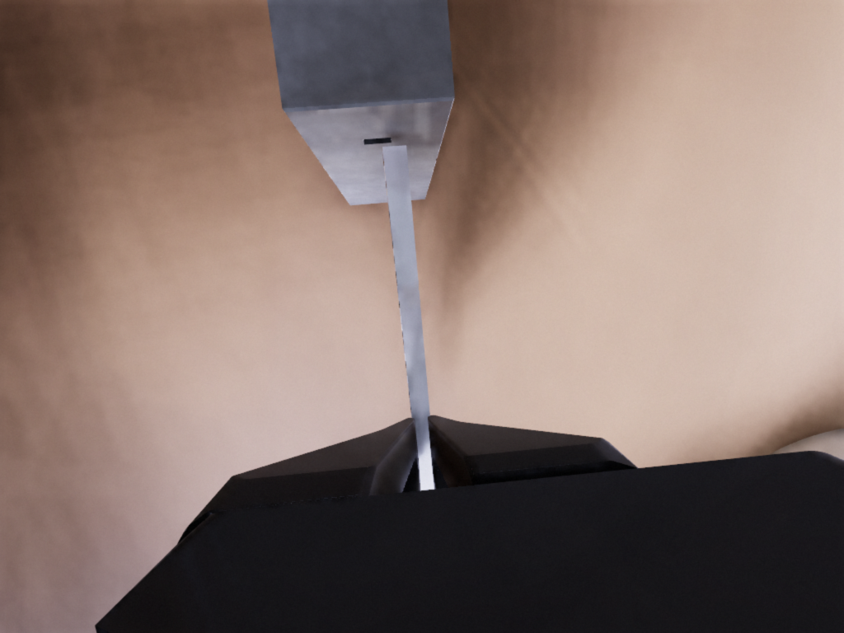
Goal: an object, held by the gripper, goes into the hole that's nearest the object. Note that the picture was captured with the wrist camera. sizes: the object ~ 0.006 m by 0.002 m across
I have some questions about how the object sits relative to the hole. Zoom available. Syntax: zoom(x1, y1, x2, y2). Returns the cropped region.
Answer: zoom(310, 90, 490, 270)
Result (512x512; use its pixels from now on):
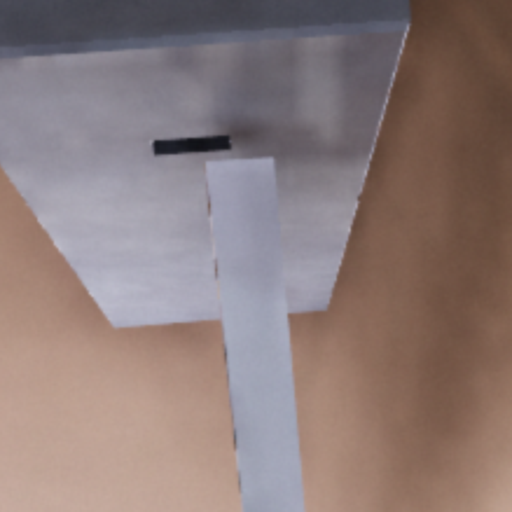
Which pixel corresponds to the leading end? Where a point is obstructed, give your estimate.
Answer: (238, 161)
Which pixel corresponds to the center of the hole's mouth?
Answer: (191, 145)
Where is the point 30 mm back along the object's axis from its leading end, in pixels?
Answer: (272, 500)
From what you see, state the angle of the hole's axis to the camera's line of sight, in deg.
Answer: 68°
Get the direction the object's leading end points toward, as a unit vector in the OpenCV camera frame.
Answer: [-0.08, -0.94, -0.32]
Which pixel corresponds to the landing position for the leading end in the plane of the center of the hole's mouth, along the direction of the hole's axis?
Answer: (234, 121)
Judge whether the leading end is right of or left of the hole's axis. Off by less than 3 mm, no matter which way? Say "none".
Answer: right
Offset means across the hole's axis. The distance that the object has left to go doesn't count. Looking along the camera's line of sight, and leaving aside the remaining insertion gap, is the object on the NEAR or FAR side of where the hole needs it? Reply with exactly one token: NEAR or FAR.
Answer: NEAR
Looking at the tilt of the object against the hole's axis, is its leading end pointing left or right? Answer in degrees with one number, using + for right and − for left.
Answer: 0
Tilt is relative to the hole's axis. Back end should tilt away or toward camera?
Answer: toward
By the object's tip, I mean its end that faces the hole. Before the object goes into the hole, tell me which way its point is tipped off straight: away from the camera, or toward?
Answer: Toward
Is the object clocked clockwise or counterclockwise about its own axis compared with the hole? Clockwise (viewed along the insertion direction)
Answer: clockwise
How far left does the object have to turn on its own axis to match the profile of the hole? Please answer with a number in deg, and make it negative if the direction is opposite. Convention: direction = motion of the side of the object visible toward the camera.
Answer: 6
